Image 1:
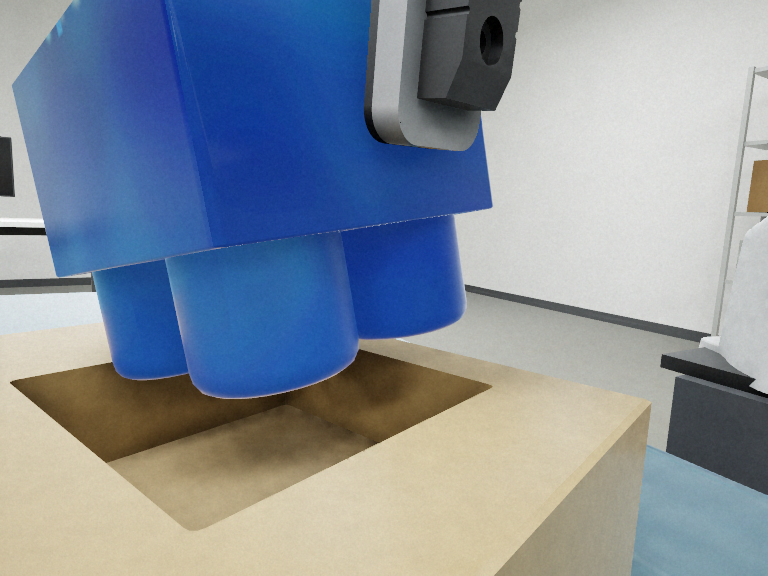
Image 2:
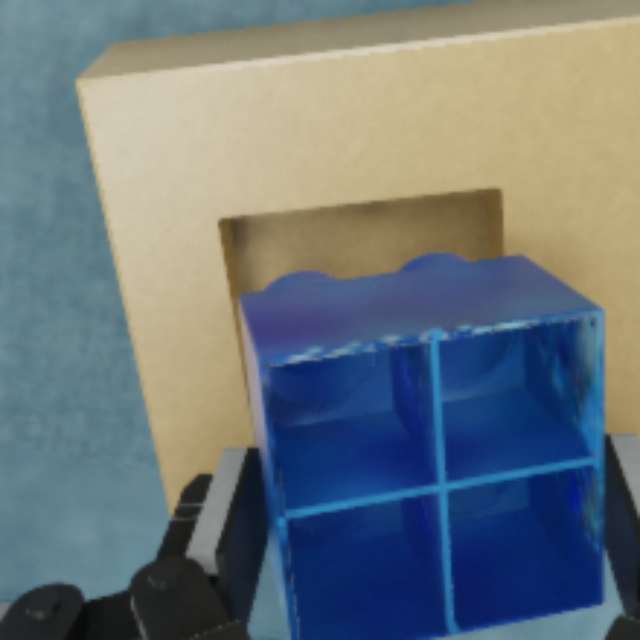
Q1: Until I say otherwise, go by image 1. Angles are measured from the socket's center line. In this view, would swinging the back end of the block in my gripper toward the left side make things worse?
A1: Yes

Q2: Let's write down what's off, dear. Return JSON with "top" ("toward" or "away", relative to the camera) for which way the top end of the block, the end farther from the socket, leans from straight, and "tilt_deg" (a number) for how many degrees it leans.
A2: {"top": "away", "tilt_deg": 4}

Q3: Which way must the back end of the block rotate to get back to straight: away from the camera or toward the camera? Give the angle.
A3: Toward the camera, 4°

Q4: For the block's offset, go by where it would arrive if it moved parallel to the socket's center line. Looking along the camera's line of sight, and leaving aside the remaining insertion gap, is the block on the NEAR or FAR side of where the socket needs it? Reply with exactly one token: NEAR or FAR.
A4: FAR

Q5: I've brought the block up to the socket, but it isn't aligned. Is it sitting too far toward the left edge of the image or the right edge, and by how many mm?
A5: The right edge, 7 mm

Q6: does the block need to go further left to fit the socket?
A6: yes

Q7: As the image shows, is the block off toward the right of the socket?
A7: Yes
